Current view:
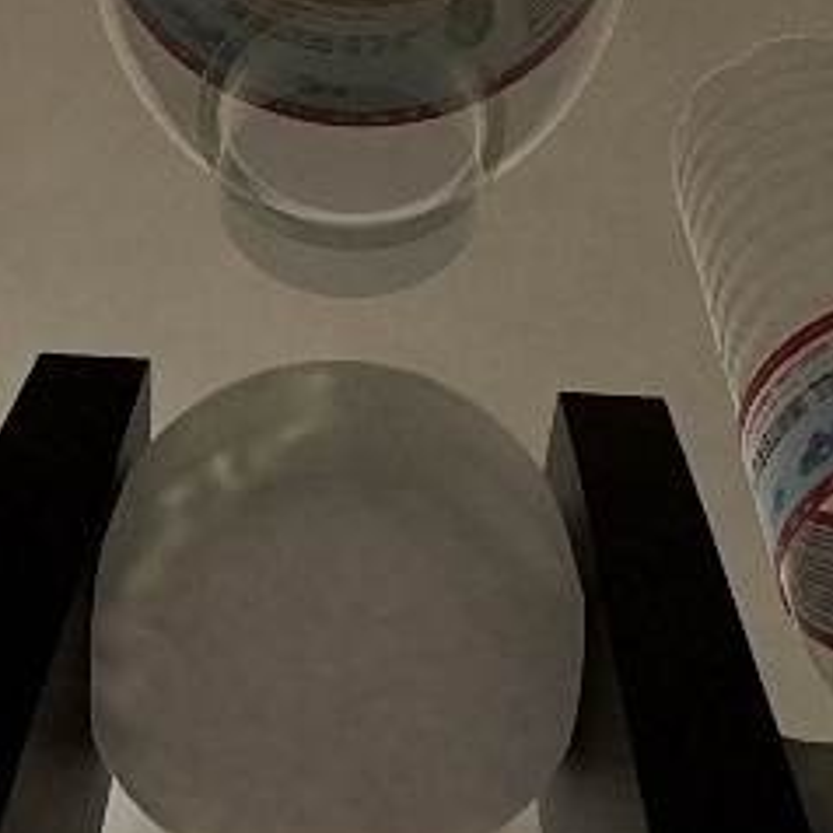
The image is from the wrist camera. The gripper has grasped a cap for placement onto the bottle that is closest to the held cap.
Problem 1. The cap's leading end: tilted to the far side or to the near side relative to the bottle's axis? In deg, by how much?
Far side, 26°
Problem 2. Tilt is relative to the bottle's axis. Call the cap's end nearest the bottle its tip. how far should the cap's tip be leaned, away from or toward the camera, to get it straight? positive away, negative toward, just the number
-26°
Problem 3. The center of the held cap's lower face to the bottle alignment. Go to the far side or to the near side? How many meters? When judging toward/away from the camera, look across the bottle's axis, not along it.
Near side, 0.0005 m
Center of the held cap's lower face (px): [336, 578]
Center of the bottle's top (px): [349, 197]
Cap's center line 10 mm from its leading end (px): [333, 665]
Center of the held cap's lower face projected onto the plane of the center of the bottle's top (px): [353, 202]
